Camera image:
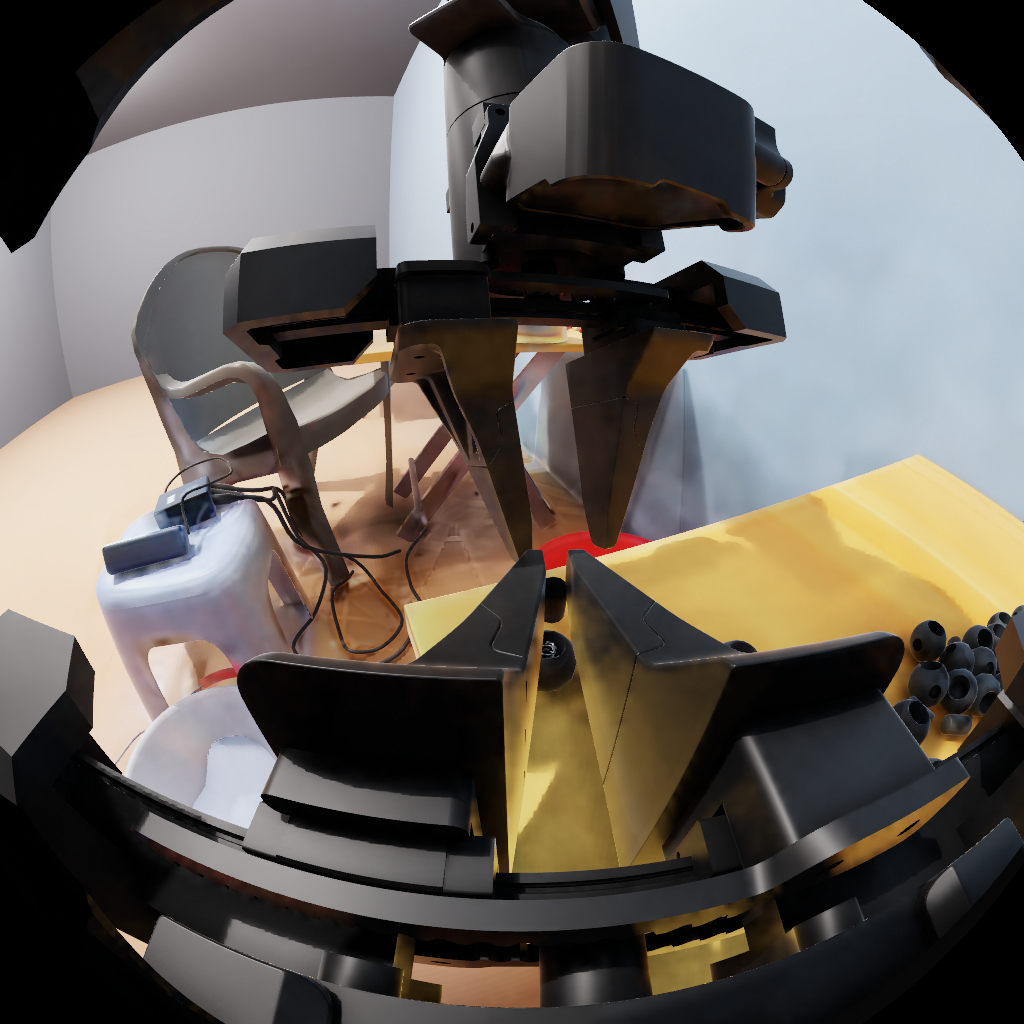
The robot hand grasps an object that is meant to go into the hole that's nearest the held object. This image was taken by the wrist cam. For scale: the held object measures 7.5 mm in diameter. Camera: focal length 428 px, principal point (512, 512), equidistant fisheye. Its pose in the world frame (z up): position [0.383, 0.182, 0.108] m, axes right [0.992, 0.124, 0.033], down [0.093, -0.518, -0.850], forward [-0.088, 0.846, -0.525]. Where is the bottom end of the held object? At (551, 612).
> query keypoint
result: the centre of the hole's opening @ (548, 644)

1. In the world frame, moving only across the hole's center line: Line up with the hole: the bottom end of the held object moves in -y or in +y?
-y
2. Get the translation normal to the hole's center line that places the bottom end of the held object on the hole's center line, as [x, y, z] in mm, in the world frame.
[0.1, -9.2, 0.0]
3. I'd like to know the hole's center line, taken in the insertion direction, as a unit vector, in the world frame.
[0.00, 0.00, -1.00]
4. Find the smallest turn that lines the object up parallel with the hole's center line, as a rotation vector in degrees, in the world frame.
[-14, 1, 0]
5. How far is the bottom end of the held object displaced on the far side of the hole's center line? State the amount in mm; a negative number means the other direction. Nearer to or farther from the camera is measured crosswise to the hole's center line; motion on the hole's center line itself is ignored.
9.2
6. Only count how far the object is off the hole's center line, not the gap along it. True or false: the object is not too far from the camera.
False
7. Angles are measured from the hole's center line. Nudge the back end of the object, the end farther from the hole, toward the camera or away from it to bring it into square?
Away from it
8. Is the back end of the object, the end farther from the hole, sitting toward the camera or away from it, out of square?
Toward the camera
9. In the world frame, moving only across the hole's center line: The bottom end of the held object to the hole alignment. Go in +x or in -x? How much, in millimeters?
+x, 0.1 mm
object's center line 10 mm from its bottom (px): (553, 593)
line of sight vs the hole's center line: 41 deg
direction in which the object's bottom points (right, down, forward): [0.01, 0.70, 0.71]
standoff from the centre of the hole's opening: 3.3 mm
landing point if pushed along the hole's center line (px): (550, 620)
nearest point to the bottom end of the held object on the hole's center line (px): (549, 636)
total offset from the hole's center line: 9.2 mm
